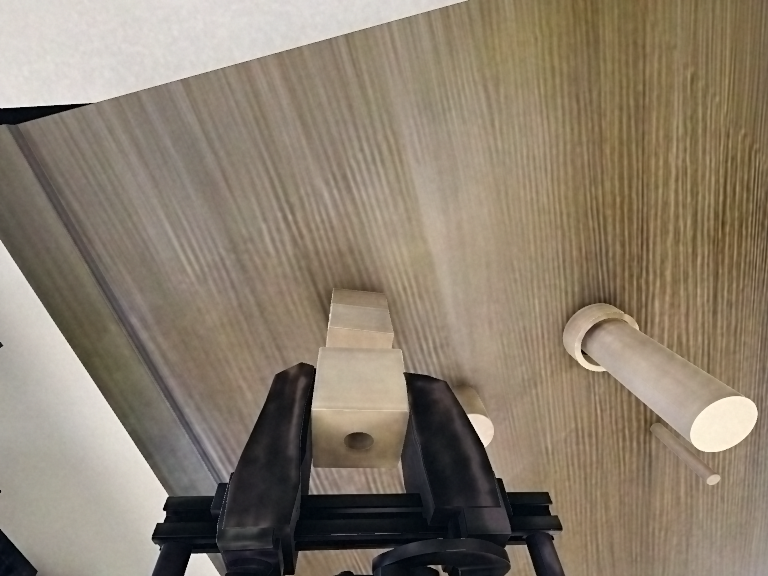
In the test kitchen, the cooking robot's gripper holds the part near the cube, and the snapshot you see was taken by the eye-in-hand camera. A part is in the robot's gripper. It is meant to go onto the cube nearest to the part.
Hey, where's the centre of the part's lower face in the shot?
[358, 375]

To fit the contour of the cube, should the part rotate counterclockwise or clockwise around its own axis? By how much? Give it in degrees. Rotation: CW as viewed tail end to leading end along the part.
Clockwise, 4 degrees

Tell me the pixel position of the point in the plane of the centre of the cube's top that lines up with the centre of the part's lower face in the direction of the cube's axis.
[357, 341]

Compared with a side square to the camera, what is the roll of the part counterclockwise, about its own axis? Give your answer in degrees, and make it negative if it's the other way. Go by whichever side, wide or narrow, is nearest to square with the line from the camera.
-4

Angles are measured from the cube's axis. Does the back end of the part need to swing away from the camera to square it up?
No

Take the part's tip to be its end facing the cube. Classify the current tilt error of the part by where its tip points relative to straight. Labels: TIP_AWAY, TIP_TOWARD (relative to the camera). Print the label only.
TIP_TOWARD

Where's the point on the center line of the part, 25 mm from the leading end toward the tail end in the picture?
[357, 434]

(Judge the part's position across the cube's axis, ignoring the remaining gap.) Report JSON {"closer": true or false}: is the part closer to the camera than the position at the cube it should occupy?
{"closer": true}

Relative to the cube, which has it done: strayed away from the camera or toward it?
toward

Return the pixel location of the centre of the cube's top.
[357, 360]

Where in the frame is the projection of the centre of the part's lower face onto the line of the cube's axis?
[358, 397]

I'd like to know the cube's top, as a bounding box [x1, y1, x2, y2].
[321, 326, 394, 391]

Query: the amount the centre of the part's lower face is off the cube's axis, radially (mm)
9.7 mm
